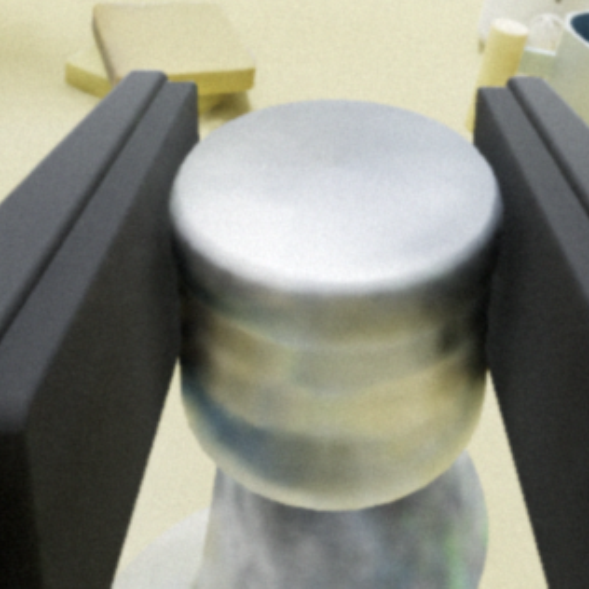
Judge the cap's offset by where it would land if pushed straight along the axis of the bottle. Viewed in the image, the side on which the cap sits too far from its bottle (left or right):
Left
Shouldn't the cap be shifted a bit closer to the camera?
Yes
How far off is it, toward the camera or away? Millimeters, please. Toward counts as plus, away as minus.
-3 mm
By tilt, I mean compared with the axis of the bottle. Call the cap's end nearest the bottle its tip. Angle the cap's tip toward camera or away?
away
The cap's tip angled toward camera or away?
toward
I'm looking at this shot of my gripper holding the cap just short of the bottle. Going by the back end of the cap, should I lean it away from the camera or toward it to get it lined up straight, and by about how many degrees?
Toward the camera, 2°
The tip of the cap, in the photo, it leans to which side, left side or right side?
right
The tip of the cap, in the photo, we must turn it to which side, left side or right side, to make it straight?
left
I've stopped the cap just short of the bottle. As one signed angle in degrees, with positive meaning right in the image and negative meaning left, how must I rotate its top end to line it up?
10°
